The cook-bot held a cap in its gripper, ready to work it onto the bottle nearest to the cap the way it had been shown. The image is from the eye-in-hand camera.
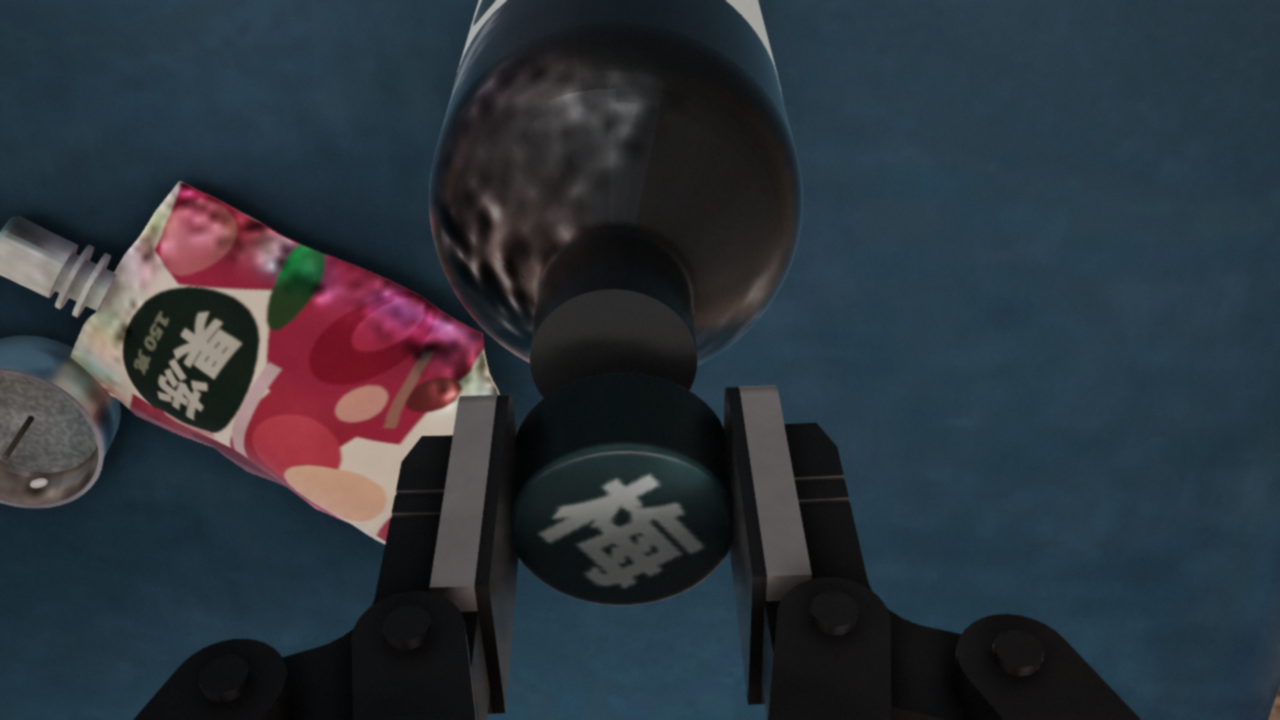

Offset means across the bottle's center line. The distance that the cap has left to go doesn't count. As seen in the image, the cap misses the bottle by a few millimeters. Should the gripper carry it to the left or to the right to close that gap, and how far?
To the left, 1 mm

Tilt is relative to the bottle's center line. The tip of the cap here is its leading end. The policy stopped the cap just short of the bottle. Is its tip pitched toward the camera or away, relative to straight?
Its tip is pitched toward the camera.

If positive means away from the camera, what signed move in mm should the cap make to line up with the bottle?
-7 mm

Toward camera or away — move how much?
7 mm toward the camera.

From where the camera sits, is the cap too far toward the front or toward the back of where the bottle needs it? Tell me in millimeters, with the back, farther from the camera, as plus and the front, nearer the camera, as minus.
+7 mm
